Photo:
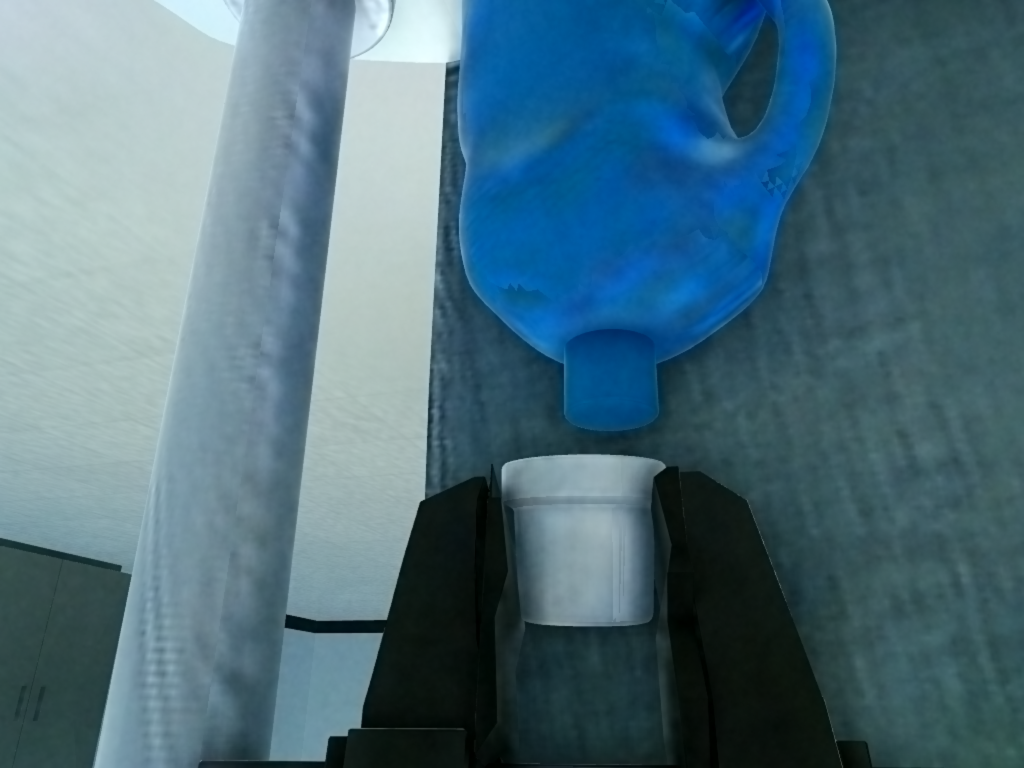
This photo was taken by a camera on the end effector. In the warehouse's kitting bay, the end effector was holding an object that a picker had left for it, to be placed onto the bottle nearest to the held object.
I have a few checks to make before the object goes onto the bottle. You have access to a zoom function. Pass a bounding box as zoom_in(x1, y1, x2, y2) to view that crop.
zoom_in(410, 240, 830, 660)
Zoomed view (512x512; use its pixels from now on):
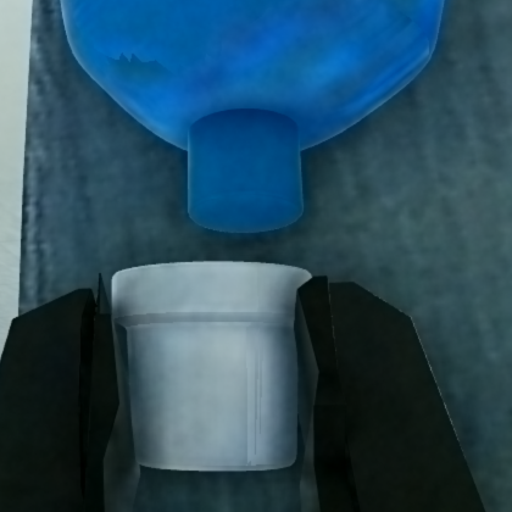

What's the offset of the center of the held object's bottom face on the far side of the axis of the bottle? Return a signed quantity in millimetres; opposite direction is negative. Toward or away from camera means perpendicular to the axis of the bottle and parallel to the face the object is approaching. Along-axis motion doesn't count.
-4

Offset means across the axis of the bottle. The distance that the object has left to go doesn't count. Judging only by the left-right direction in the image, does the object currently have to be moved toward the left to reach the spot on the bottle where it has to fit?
No

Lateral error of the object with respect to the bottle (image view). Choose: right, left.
Left

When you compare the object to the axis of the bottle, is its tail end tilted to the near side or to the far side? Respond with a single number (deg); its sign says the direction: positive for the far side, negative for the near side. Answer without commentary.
10

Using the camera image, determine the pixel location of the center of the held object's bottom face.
(210, 274)

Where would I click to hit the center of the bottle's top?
(245, 215)

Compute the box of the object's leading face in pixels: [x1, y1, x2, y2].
[112, 260, 311, 285]

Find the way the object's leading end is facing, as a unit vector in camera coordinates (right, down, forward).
[0.00, -0.97, 0.23]

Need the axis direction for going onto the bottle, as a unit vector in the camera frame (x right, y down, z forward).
[0.02, -0.92, 0.39]

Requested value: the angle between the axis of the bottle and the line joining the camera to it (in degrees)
70 degrees

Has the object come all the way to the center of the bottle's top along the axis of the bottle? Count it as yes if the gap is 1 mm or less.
no

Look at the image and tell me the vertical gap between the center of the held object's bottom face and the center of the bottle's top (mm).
9 mm

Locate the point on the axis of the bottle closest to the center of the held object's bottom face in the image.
(247, 281)

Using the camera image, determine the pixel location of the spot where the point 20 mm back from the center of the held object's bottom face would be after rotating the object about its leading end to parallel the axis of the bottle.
(213, 433)
